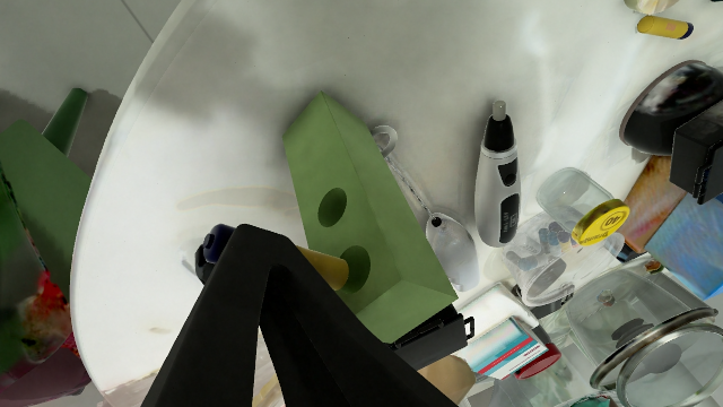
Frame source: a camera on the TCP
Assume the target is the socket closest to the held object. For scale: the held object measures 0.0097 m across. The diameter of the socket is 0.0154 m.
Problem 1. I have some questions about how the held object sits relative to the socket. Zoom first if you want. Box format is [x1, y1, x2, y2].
[280, 230, 400, 350]
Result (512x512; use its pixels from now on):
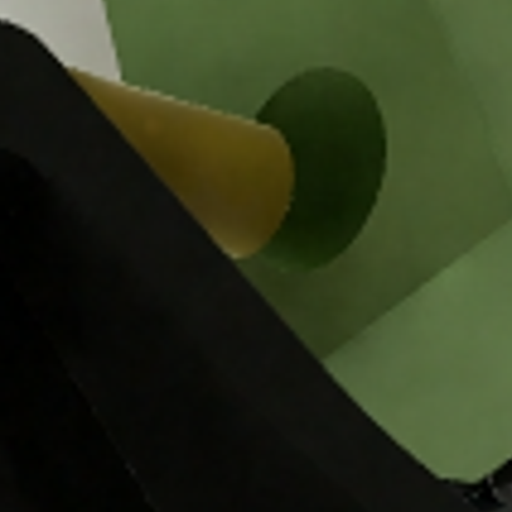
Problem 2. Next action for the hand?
Swing the held object's back end 4 degrees toward the camera, pivoting on its leading end. Shift the held object 3 mm up in the image. Then guide it straight in.
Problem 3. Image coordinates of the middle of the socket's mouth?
[307, 167]
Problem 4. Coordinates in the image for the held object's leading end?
[256, 191]
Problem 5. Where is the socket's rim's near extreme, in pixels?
[381, 188]
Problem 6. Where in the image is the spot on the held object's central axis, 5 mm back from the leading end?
[202, 178]
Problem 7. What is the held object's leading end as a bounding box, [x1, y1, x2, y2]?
[214, 126, 300, 258]
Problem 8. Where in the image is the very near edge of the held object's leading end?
[296, 204]
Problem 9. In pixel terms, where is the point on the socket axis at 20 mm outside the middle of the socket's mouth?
[96, 102]
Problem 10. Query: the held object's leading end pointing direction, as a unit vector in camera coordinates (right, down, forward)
[0.73, 0.32, 0.60]
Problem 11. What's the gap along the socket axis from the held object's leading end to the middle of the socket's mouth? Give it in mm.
3 mm
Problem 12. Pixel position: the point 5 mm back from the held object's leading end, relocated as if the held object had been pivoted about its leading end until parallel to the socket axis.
[205, 177]
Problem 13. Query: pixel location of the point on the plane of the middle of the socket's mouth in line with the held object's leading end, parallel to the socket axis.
[283, 199]
